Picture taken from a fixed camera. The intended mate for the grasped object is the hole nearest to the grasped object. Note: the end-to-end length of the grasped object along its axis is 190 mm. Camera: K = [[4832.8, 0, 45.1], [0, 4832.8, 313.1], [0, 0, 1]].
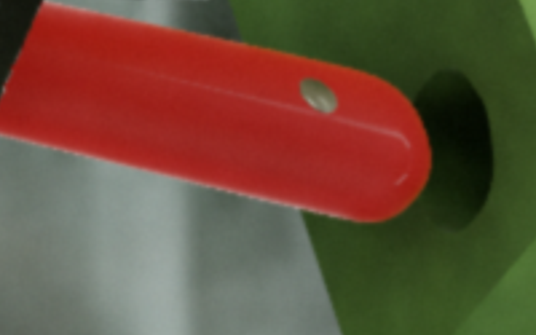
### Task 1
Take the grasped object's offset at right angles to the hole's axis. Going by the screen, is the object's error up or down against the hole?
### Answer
The error is down on the screen.
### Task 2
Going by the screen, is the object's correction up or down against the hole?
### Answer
The correction is up on the screen.
